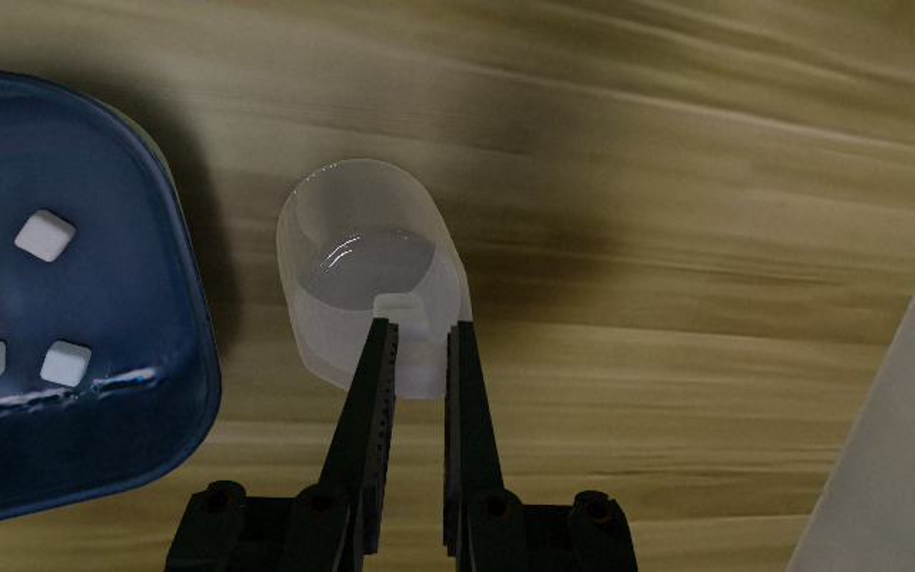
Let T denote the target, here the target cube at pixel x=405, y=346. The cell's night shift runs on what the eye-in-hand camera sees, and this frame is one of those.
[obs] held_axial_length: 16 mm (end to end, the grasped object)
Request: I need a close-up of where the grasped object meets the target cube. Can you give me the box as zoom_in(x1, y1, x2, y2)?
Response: zoom_in(350, 270, 500, 420)
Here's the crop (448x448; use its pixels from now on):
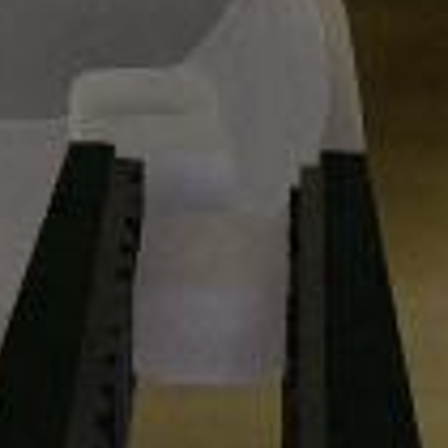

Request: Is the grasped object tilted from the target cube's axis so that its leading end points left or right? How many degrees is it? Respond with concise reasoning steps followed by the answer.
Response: Leading end at (215, 256)
10 mm back along its center line: (211, 306)
If it were straight, that would be at (232, 303)
The difference has a component of 21.3 px left
At about 9.89 px/mm, that's 21.3 / 9.89 = 2.2 mm
Its rear end leans asin(2.2 / 10) = 13° that way, so its leading end points right
Answer: Right, 13 degrees

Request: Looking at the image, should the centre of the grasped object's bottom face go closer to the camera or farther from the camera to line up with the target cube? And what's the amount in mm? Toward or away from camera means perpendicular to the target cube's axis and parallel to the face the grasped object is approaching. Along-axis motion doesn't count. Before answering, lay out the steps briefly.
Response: Leading end at (215, 256), target cube at (163, 226)
Gap along the axis ≈ 3.4 mm
Pushed straight on, it lands at (209, 241)
Its miss has a component of 29.4 px farther from the camera
Scale that way ≈ 8.13 px/mm
Offset = 29.4 / 8.13 = 3.6 mm
Answer: Closer, 3.6 mm

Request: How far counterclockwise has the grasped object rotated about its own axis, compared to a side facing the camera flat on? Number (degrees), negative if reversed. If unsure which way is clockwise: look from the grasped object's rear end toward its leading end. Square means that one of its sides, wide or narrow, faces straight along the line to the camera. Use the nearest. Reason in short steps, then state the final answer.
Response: Across its leading end, its midline runs from (141, 253) to (288, 258)
Square to the camera, that would run from (141, 251) to (288, 261)
So it's rolled about 2° counterclockwise
Answer: 2
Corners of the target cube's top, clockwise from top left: (94, 167), (234, 159), (230, 284), (93, 293)
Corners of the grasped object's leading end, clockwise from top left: (142, 203), (290, 208), (285, 307), (141, 303)
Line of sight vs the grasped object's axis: 31 degrees
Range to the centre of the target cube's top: 20.3 cm
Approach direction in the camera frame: [-0.23, -0.37, 0.90]
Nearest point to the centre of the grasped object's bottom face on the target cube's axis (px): (168, 241)
